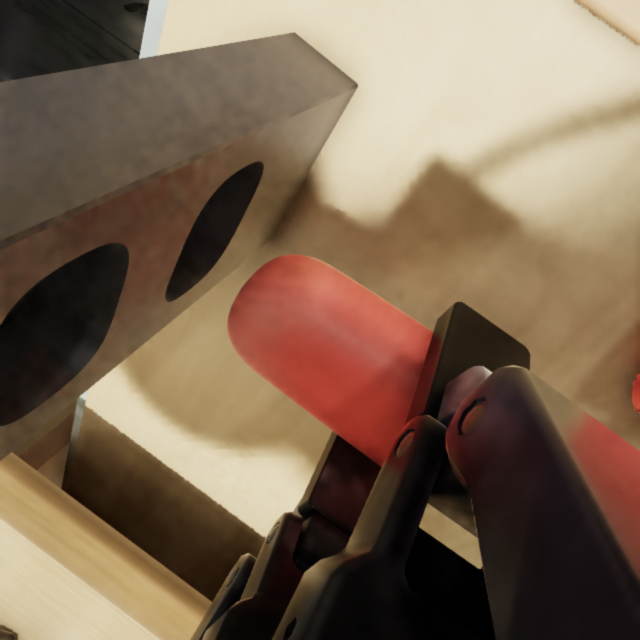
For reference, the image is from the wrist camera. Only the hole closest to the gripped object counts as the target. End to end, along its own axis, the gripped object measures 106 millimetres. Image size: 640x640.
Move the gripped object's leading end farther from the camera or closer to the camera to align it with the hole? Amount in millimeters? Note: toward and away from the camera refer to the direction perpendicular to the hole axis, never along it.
8.7 mm closer

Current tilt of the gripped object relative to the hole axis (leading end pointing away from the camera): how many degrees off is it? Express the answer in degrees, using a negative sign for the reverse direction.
-4

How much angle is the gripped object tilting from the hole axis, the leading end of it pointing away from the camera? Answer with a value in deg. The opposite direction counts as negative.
-4

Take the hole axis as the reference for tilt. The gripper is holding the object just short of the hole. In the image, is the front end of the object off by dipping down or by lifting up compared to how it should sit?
down

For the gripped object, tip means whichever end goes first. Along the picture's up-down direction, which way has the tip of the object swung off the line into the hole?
Downward
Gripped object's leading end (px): [243, 286]
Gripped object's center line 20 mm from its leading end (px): [310, 334]
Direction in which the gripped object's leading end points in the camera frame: [-0.81, -0.58, -0.08]
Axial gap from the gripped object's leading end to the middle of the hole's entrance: 10.9 mm
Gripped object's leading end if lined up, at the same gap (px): [251, 266]
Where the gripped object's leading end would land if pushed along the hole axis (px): [208, 258]
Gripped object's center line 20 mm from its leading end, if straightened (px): [308, 338]
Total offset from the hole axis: 9.9 mm
